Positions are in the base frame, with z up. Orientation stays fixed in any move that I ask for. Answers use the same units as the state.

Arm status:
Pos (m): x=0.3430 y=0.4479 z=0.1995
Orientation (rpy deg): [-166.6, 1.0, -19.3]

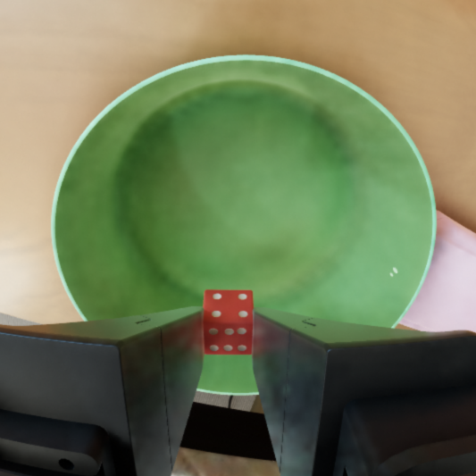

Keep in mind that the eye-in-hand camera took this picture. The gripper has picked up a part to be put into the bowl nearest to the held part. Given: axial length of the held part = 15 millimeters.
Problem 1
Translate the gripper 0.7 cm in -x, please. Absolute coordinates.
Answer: x=0.3360 y=0.4479 z=0.1995
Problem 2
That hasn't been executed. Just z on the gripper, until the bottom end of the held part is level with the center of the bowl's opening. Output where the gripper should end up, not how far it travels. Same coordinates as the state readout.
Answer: x=0.3430 y=0.4479 z=0.1978
